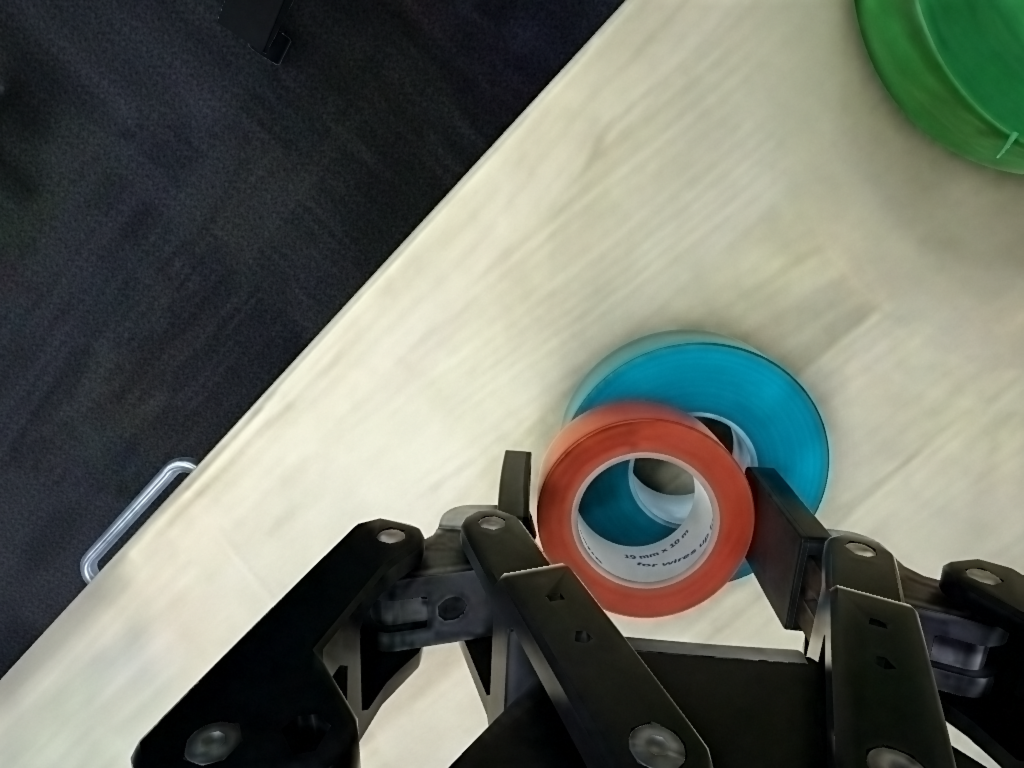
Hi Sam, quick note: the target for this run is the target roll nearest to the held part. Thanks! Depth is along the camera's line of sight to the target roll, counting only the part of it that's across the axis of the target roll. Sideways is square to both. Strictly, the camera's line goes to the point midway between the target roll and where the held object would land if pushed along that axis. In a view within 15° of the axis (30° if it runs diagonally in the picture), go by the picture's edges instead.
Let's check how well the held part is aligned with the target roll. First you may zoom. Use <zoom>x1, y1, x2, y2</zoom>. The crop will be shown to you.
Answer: <zoom>340, 150, 950, 760</zoom>
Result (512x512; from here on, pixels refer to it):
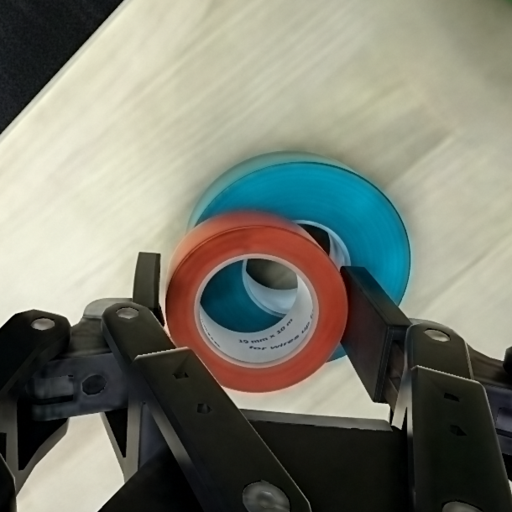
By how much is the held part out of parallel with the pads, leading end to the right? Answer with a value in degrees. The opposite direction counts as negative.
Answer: 1
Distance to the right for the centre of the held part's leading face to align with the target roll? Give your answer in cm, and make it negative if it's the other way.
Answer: 1.65
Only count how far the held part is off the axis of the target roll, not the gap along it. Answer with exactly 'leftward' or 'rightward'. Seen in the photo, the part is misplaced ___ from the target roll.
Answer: leftward
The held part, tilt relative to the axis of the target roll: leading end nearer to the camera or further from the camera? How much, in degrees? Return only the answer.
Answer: 3 degrees further
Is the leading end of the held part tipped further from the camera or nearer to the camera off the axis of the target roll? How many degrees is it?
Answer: 3 degrees further
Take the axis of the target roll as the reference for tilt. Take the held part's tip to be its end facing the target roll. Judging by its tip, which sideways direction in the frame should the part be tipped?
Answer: Right
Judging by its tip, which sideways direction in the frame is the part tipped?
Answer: Left
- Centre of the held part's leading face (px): [246, 286]
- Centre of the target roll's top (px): [296, 271]
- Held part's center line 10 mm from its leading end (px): [250, 298]
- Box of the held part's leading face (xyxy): [166, 209, 329, 359]
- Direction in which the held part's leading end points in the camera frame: [0.06, -0.21, 0.98]
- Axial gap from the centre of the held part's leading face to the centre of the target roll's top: 0.19 cm
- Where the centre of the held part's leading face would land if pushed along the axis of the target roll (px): [245, 283]
